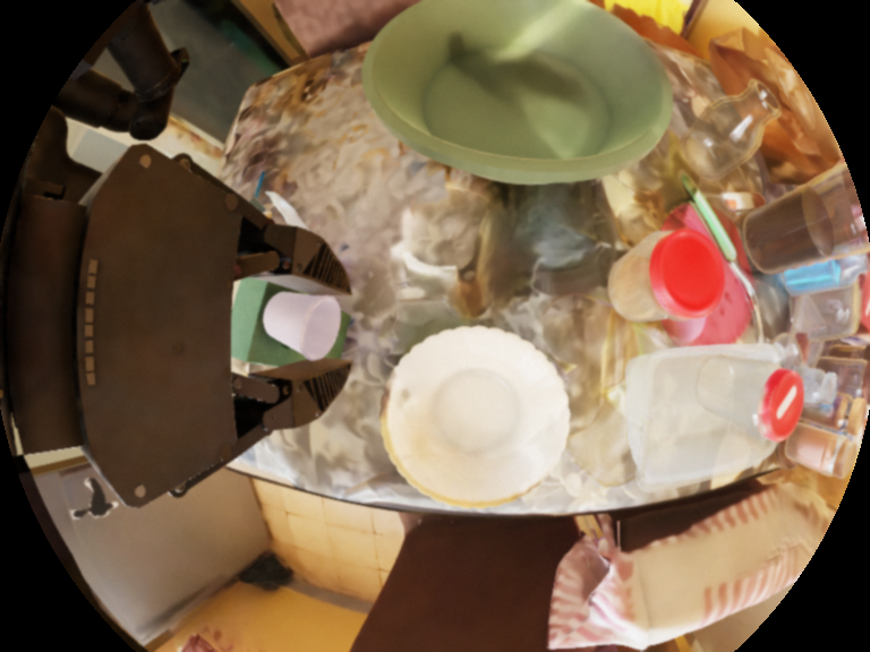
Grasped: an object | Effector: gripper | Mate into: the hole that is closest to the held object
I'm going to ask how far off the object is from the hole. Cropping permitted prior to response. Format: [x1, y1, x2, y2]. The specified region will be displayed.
[180, 240, 340, 400]
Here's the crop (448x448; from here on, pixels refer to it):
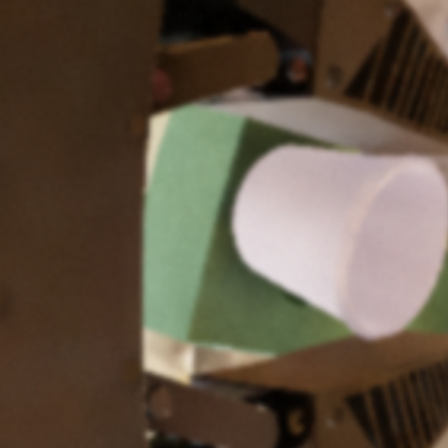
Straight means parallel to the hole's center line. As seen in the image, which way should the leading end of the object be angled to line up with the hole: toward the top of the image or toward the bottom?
bottom
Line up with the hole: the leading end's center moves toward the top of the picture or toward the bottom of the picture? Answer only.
Down
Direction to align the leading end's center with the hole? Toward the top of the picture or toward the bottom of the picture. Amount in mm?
Down, 4.3 mm
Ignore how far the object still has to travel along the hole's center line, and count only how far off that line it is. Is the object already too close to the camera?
Yes
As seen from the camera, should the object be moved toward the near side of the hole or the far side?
far
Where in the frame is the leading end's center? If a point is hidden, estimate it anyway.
[274, 207]
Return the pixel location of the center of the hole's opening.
[315, 235]
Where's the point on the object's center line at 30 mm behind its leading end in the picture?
[373, 240]
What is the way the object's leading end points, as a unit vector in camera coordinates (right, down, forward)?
[-0.95, -0.26, 0.19]
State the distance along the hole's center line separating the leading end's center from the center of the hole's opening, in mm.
5.4 mm
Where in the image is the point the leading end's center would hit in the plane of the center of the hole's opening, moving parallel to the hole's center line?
[257, 204]
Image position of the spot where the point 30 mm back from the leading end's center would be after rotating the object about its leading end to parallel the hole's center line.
[375, 229]
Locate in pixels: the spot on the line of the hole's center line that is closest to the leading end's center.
[331, 238]
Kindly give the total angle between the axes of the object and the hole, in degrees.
5°
